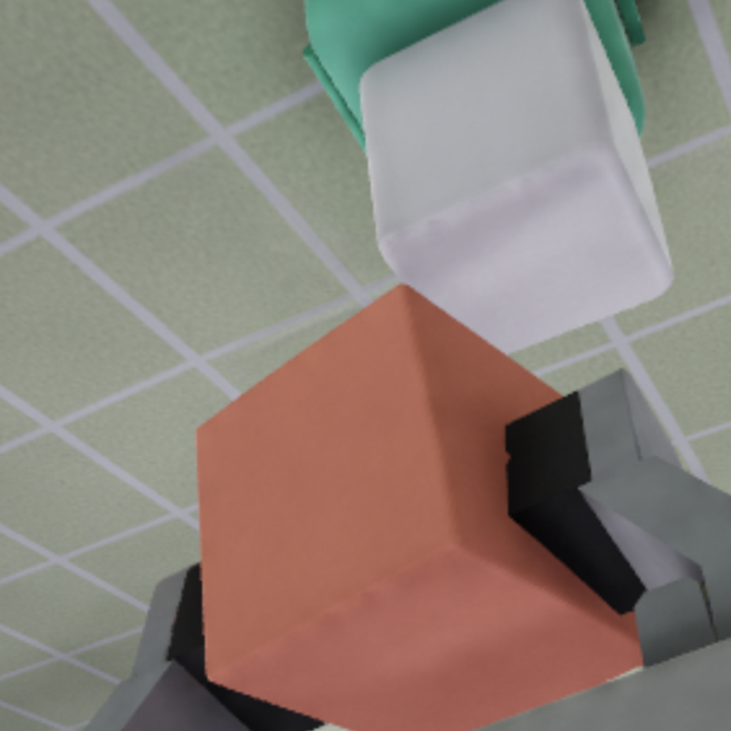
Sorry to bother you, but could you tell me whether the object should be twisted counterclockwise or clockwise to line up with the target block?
Clockwise
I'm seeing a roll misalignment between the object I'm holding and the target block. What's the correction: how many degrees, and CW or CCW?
16° CW
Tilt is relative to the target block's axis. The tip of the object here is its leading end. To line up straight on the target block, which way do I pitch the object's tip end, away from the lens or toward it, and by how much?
Toward the lens, 4°
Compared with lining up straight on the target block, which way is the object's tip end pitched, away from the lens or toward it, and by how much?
Away from the lens, 4°
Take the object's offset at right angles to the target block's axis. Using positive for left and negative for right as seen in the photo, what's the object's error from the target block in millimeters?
+20.0 mm
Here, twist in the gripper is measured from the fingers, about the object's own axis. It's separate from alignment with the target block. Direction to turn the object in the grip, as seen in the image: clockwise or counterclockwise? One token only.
clockwise
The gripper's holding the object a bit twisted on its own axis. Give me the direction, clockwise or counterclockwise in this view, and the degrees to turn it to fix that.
Clockwise, 12°
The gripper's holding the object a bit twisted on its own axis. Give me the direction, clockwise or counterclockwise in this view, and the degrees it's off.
Counterclockwise, 12°
